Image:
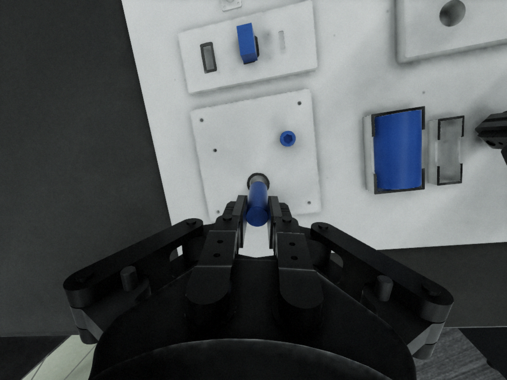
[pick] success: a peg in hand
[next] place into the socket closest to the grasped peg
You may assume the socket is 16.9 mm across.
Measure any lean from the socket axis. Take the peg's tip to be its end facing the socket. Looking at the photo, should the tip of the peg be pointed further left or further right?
It should be pointed further right.
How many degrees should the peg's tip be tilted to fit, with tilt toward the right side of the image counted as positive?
5°
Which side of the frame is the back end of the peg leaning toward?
Right
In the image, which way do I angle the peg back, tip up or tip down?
Tip down
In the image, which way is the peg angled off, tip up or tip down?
Tip up
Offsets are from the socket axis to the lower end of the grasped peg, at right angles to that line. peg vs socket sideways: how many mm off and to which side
1.6 mm, right
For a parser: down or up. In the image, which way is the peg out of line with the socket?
down
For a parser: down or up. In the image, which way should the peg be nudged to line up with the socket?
up
